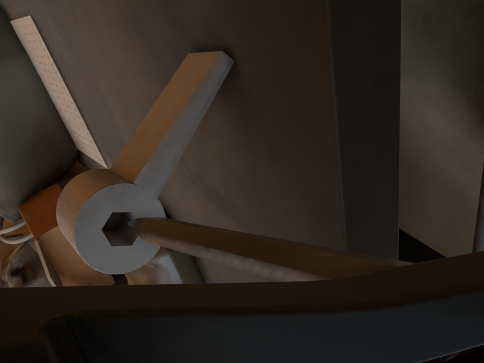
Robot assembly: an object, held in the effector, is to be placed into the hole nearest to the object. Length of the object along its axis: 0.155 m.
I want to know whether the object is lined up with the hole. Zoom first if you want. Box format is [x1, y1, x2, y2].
[90, 170, 190, 270]
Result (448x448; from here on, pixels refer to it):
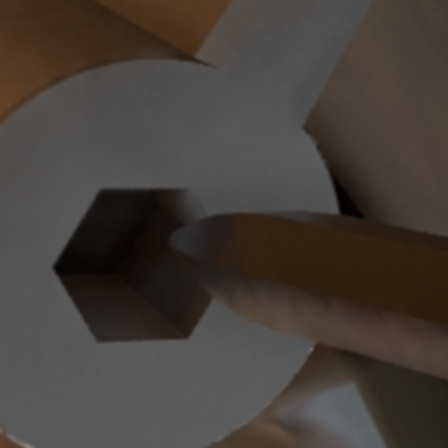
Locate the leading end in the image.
[177, 241]
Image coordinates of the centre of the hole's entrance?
[145, 265]
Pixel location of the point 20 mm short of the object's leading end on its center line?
[283, 266]
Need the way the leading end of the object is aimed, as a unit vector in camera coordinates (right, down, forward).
[-0.53, -0.01, 0.84]
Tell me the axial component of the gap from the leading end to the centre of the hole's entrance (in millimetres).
12.2
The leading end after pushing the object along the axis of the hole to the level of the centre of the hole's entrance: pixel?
[129, 202]
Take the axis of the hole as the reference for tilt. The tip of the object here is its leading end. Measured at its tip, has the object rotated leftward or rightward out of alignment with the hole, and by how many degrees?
Leftward, 3°
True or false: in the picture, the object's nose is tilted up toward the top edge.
False
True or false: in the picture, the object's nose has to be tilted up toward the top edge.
True
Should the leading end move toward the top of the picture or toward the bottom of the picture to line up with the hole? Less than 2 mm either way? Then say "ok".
Down
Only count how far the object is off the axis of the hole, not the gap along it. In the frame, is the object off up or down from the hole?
up
